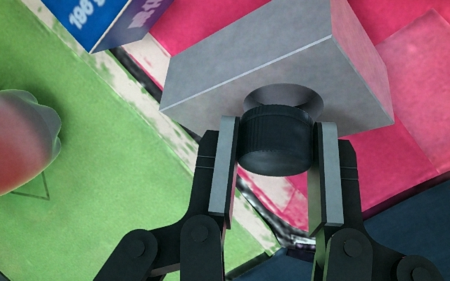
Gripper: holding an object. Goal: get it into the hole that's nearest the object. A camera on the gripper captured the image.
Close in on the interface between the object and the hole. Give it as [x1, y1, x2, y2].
[170, 30, 360, 220]
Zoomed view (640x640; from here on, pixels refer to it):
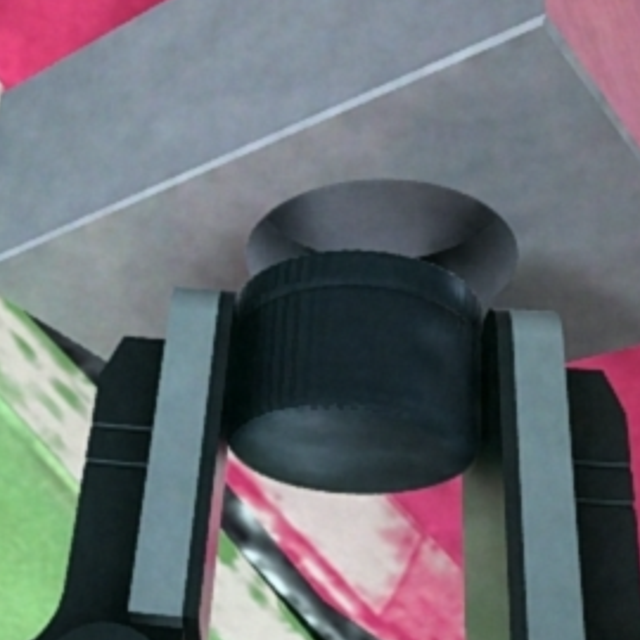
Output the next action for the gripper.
Tilt the object's tail end 3° to the near side, pivoting on its leading end. Shift the object 2 mm right and 2 mm to the far side. Then push it straight in.
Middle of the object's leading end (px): [357, 310]
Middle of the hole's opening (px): [379, 262]
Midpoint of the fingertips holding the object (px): [353, 388]
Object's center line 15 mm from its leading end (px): [352, 430]
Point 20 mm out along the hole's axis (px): [375, 411]
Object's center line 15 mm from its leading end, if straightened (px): [353, 427]
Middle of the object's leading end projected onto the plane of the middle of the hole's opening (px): [359, 251]
